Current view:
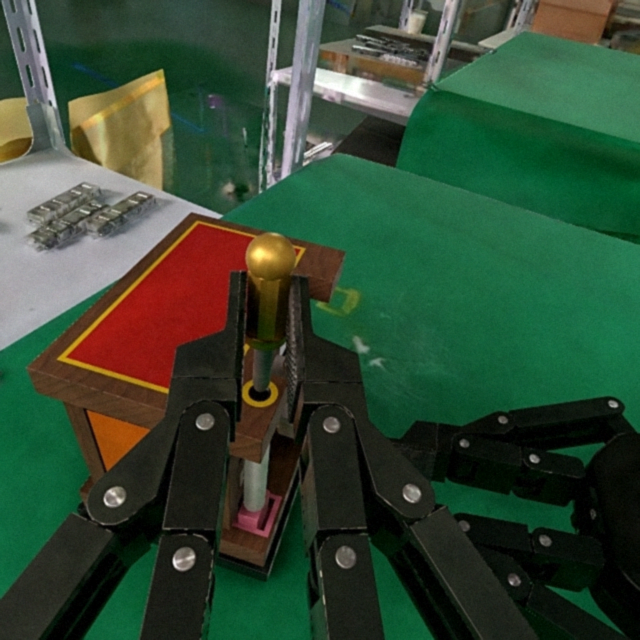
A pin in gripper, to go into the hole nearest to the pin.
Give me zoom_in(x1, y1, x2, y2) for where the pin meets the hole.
zoom_in(200, 320, 310, 430)
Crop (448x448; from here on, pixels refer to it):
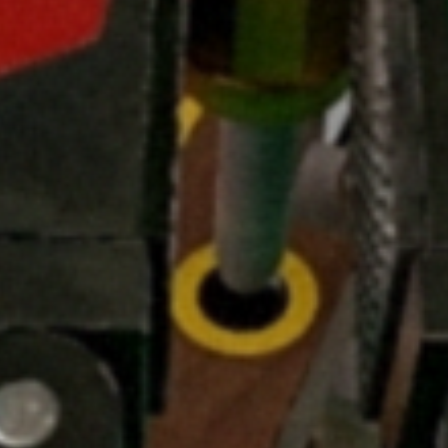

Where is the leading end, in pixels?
(247, 277)

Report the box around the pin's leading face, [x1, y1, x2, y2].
[217, 255, 276, 299]

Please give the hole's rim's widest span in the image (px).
82

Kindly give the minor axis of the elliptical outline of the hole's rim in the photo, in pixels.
64

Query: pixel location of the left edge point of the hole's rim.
(202, 293)

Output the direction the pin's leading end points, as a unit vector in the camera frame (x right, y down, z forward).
[-0.13, 0.77, 0.62]

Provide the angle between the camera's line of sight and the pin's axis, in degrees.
42

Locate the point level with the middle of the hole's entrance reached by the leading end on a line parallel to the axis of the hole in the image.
(244, 318)

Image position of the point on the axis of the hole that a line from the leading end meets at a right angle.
(246, 254)

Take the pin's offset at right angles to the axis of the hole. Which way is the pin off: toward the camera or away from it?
Toward the camera, 3 mm.

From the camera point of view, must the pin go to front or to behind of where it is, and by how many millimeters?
To behind, 3 mm

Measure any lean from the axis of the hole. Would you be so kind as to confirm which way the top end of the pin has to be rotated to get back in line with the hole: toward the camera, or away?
Toward
